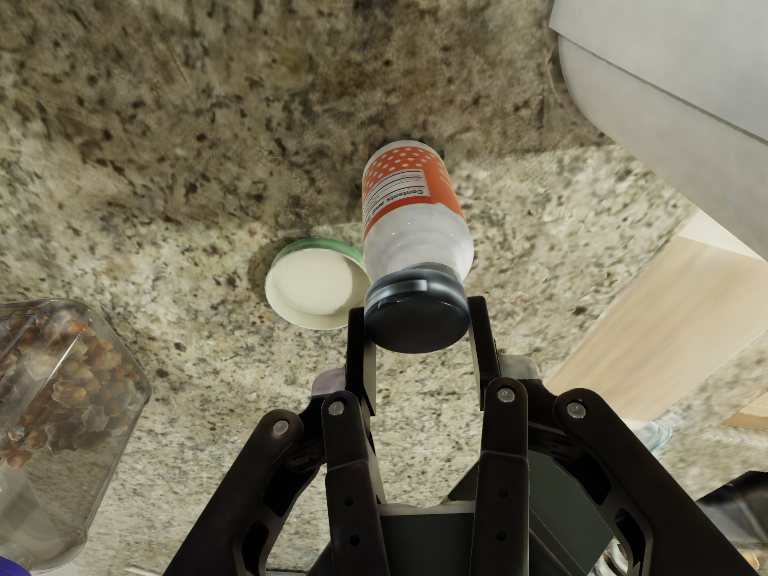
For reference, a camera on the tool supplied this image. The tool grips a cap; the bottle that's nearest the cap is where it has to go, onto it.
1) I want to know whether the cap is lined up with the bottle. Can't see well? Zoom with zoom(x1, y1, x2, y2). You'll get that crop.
zoom(310, 200, 510, 400)
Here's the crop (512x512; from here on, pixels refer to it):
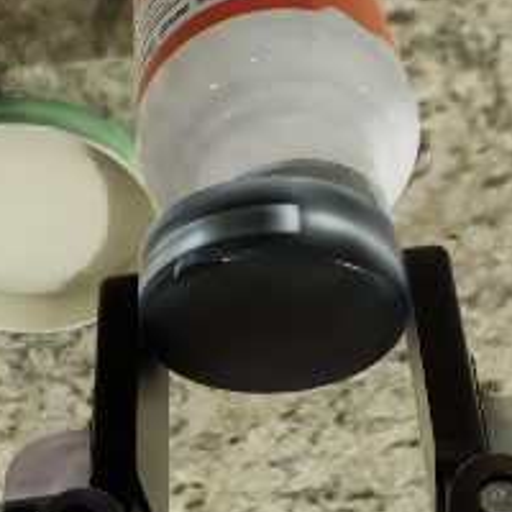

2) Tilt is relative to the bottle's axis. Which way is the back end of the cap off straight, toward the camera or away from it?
Away from the camera, by 11.8°.

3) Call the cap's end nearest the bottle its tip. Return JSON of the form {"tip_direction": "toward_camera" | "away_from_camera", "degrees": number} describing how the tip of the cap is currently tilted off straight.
{"tip_direction": "toward_camera", "degrees": 11.8}

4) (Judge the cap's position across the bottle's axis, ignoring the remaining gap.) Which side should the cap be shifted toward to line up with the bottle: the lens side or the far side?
the far side

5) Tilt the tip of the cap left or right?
Left
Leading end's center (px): (268, 256)
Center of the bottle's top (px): (294, 237)
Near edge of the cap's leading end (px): (250, 174)
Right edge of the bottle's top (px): (393, 220)
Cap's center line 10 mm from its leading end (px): (271, 310)
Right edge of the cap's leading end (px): (399, 242)
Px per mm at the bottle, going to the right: 6.2
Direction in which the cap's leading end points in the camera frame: [0.00, -0.80, 0.60]
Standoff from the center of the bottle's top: 5.8 mm
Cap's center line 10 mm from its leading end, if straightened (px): (275, 301)
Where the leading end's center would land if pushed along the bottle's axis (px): (264, 231)
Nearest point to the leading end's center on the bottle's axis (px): (298, 261)
